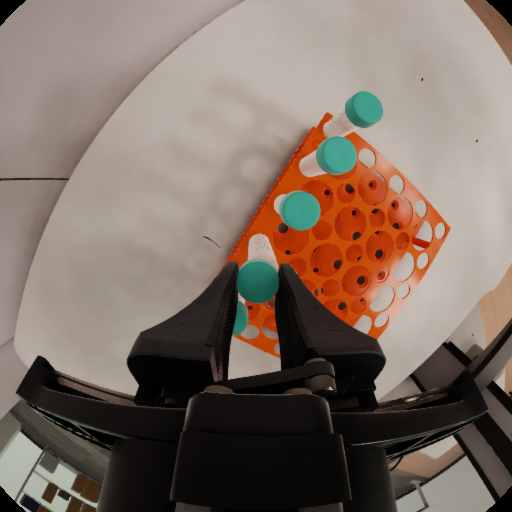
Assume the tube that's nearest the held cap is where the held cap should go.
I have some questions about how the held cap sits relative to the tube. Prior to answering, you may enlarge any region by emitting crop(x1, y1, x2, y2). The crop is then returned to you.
crop(210, 210, 310, 310)
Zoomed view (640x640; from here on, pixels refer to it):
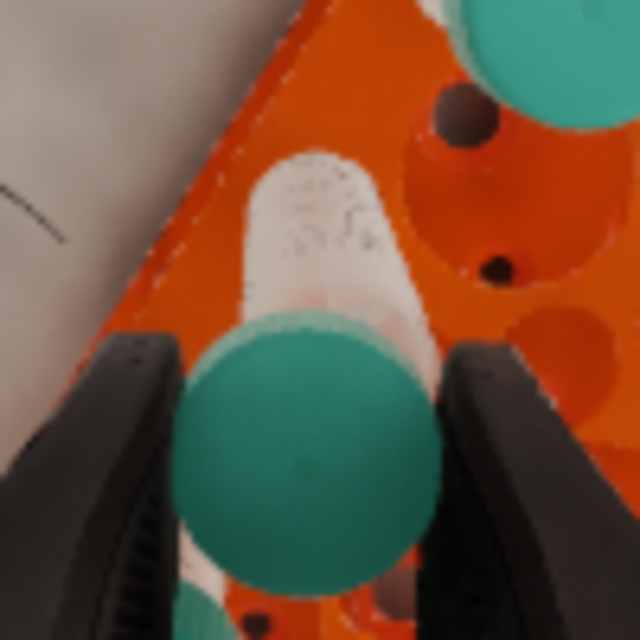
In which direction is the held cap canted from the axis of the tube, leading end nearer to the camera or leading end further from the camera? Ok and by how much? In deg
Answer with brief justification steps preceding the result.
If it were straight, the held cap would be seen about 21° from end-on
It's seen about 10° from end-on
Its tail end leans 21 - 10 = 11° nearer to the camera, so its leading end points further from the camera
Answer: 11 deg further
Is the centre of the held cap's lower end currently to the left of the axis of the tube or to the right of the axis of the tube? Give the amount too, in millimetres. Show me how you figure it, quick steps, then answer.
Leading end at (304, 442), tube at (339, 376)
Gap along the axis ≈ 7.6 mm
Pushed straight on, it lands at (301, 410)
Its miss has a component of 41.3 px to the left
Scale that way ≈ 11.97 px/mm
Offset = 41.3 / 11.97 = 3.5 mm
Answer: 3.5 mm left
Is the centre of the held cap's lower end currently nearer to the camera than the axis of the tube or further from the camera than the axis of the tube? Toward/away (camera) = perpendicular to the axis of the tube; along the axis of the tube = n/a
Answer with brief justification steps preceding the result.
Leading end at (304, 442), tube at (339, 376)
Gap along the axis ≈ 7.6 mm
Pushed straight on, it lands at (301, 410)
Its miss has a component of 30.0 px further from the camera
Scale that way ≈ 11.31 px/mm
Offset = 30.0 / 11.31 = 2.7 mm
Answer: Further
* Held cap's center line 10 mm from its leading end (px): (305, 467)
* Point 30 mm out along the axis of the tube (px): (361, 520)
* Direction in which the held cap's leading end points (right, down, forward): [0.00, -0.08, 1.00]
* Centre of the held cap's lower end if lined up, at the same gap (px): (343, 406)
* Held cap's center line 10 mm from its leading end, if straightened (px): (307, 490)
